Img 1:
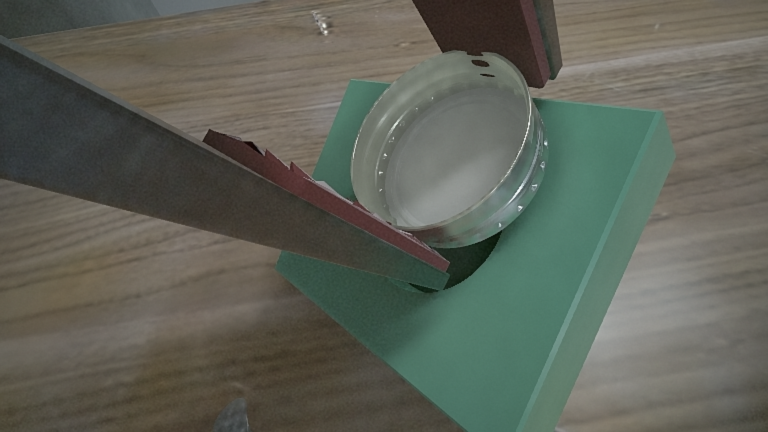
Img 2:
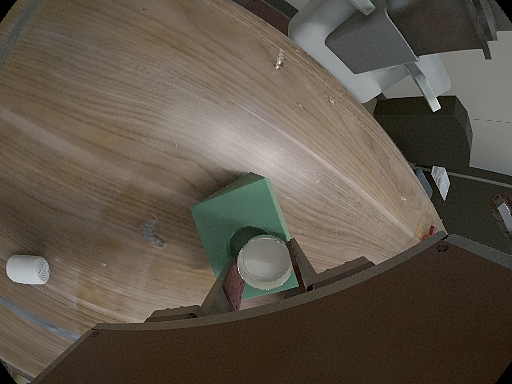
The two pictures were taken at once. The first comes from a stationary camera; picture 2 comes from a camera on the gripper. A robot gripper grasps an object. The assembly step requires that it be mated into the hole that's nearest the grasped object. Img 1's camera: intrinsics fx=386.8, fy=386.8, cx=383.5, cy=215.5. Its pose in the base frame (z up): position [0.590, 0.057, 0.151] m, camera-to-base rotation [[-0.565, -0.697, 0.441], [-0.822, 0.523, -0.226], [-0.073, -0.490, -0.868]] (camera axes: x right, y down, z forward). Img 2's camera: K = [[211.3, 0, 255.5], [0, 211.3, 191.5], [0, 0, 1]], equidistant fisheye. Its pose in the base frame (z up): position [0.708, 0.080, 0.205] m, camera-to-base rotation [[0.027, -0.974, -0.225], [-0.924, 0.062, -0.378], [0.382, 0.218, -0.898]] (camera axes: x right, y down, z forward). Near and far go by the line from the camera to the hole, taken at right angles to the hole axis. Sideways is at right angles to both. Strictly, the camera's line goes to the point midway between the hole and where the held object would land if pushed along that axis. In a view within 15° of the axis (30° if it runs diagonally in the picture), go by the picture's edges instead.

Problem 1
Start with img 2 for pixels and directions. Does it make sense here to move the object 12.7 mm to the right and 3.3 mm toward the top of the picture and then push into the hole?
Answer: Not yet. That move goes the wrong way. Swing the object's back end 8 degrees to the left, pivoting on its leading end. Shift the object 12.7 mm to the left and 3.3 mm toward the top of the picture. Then slide it straight in.

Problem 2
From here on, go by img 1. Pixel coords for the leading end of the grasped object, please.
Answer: (458, 165)

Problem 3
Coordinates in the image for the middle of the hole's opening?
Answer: (427, 207)

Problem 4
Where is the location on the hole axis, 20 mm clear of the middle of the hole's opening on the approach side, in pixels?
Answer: (372, 183)

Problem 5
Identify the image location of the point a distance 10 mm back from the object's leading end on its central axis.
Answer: (436, 143)

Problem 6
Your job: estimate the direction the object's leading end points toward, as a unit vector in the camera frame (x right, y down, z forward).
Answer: [0.57, 0.34, 0.74]

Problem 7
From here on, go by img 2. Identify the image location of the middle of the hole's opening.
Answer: (250, 252)

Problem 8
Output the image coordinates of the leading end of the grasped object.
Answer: (265, 259)

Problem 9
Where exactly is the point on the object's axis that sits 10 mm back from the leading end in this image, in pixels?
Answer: (265, 263)

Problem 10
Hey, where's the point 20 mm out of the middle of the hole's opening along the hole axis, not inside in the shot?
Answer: (243, 259)

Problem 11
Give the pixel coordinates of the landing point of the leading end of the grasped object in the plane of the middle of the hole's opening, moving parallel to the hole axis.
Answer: (266, 257)

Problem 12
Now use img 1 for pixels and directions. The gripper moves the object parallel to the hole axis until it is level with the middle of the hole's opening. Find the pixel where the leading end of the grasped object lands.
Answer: (469, 173)

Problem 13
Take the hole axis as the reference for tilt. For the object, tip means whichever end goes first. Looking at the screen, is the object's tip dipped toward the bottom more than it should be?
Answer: Yes

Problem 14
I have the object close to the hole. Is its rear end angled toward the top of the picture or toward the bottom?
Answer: Top
